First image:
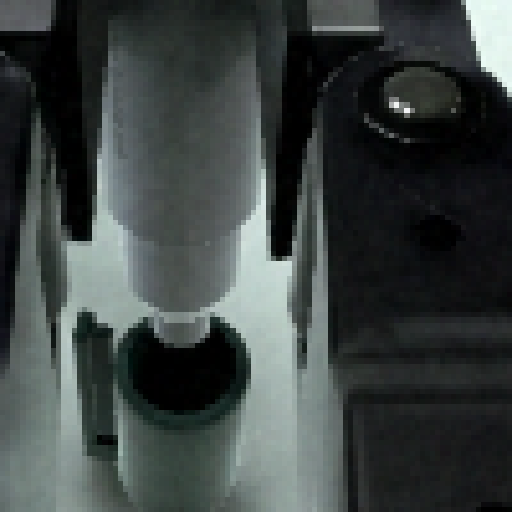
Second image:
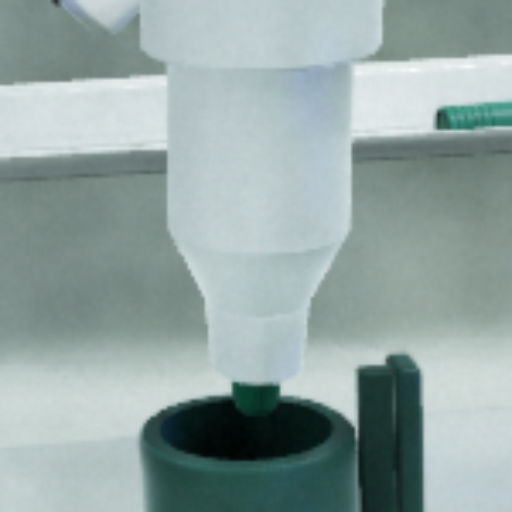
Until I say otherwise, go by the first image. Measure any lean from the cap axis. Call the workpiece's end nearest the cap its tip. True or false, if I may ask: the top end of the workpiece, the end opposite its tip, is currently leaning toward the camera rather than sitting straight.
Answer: False
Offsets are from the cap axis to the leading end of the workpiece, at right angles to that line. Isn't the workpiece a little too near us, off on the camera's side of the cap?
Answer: No
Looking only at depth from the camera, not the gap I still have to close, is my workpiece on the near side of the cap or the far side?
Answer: It's on the far side.
